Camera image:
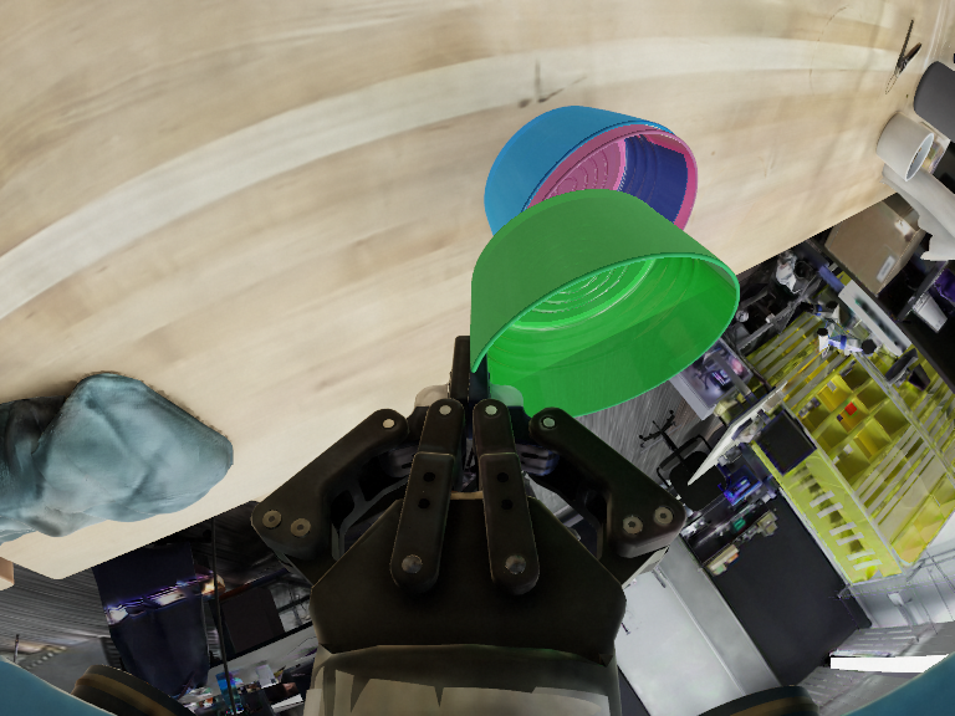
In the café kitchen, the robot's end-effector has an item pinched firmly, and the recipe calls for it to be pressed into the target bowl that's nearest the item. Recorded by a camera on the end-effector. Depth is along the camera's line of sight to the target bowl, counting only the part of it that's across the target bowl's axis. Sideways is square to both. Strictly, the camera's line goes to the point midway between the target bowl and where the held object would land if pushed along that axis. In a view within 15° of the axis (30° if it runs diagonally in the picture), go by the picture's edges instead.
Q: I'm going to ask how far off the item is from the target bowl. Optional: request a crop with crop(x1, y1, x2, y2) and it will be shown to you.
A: crop(190, 0, 750, 560)
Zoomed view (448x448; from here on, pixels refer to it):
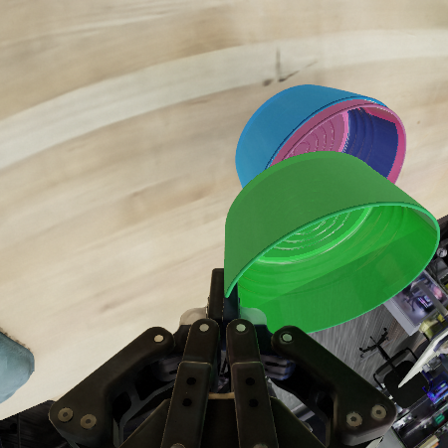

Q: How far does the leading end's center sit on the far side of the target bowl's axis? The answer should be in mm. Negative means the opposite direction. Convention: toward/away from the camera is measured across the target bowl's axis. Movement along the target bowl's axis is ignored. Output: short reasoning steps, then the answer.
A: Leading end at [304, 211], target bowl at [340, 187]
Gap along the axis ≈ 11.9 mm
Pushed straight in, it lands at [292, 199]
Its miss has a component of 25.4 px nearer to the camera
Scale that way ≈ 0.92 px/mm
Offset = 25.4 / 0.92 = 27.6 mm
Answer: -27.6

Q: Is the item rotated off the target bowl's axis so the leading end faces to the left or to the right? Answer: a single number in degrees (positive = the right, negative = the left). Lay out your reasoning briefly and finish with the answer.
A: Leading end at [304, 211]
50 mm back along its center line: [336, 284]
If it were straight, that would be at [358, 273]
The difference has a component of 23.2 px to the left
At about 1.95 px/mm, that's 23.2 / 1.95 = 11.9 mm
Its back end leans asin(11.9 / 50) = 14° that way, so its leading end points to the right
Answer: +14

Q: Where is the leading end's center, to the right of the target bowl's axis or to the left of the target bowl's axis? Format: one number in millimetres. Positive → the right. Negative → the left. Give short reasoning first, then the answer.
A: Leading end at [304, 211], target bowl at [340, 187]
Gap along the axis ≈ 11.9 mm
Pushed straight in, it lands at [292, 199]
Its miss has a component of 42.9 px to the left
Scale that way ≈ 1.61 px/mm
Offset = 42.9 / 1.61 = 26.6 mm
Answer: -26.6

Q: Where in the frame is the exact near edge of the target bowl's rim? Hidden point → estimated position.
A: [300, 141]

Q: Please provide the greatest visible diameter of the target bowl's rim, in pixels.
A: 177 px

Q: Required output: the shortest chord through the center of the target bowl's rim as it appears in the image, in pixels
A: 100 px

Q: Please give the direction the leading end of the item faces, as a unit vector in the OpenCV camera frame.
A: [-0.24, -0.83, 0.50]
